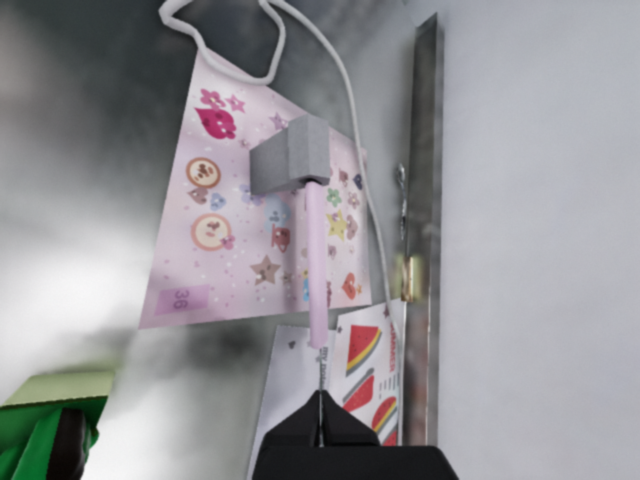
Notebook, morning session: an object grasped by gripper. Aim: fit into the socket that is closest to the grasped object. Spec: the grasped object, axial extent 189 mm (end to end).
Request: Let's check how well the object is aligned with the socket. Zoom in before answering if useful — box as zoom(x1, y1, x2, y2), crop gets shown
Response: zoom(270, 150, 370, 250)
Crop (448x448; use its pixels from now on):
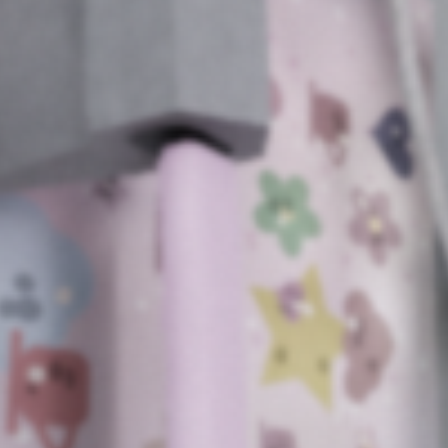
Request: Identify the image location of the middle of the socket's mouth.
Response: (181, 145)
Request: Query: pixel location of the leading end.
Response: (199, 149)
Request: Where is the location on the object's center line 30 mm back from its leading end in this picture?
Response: (203, 347)
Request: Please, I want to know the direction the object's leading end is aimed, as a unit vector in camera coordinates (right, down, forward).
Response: [-0.03, -1.00, 0.03]
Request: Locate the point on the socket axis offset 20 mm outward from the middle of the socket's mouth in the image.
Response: (186, 274)
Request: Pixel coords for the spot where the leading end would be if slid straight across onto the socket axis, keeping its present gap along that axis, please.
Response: (182, 156)
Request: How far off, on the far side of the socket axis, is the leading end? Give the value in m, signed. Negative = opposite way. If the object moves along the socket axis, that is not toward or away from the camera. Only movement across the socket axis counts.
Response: -0.0029
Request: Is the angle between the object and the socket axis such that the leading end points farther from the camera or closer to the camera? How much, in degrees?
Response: 0.0 degrees
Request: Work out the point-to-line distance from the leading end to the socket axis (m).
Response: 0.0039 m
